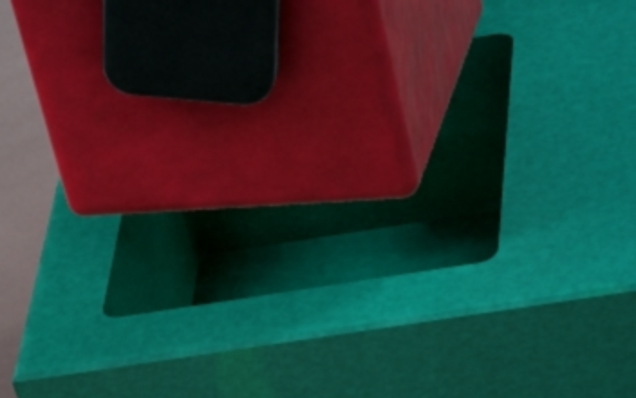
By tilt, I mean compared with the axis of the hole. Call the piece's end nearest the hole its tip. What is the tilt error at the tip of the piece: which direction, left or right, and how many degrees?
Left, 2.6°
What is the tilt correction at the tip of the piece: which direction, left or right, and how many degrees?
Right, 2.6°
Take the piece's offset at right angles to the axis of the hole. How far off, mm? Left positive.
1.8 mm
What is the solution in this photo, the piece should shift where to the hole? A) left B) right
B
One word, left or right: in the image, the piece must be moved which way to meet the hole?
right
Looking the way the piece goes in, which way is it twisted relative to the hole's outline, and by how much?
Clockwise, 7.5°
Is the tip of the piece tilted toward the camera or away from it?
toward
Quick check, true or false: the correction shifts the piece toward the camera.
True
